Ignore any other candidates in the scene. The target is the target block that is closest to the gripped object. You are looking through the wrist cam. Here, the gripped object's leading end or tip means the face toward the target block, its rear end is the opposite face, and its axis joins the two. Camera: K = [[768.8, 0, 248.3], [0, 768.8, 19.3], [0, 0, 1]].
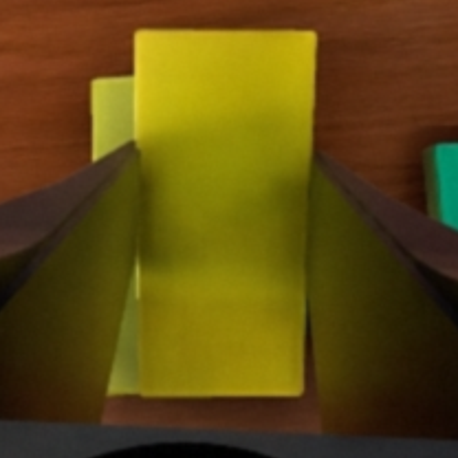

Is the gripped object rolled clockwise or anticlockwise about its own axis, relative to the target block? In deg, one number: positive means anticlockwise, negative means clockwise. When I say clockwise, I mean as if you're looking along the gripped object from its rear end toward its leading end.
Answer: -3

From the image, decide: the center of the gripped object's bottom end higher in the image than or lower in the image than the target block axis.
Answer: higher

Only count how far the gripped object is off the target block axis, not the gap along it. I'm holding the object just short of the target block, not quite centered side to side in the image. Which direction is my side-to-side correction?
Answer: Leftward.

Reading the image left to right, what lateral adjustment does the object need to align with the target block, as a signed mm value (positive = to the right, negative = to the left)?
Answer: -12 mm

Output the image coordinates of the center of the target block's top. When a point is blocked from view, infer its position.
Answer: (166, 225)

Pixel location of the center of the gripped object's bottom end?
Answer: (224, 219)

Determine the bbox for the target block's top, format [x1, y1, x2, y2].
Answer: [89, 66, 250, 398]

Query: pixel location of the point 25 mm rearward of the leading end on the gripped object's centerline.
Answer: (225, 220)

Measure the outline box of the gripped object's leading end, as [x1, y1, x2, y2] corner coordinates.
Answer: [139, 60, 305, 395]

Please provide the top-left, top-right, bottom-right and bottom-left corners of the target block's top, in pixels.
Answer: (89, 75), (233, 66), (250, 390), (92, 398)

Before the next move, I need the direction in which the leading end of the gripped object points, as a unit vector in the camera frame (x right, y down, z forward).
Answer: [-0.04, 0.25, 0.97]

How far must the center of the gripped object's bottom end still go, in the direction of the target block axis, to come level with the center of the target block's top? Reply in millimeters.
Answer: Unclear when looking along the axis: roughly 0 to 14 mm. A look from the side would settle it.

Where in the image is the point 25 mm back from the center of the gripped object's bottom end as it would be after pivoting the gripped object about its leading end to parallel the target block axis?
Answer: (213, 221)

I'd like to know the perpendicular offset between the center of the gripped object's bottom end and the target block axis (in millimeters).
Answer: 12 mm
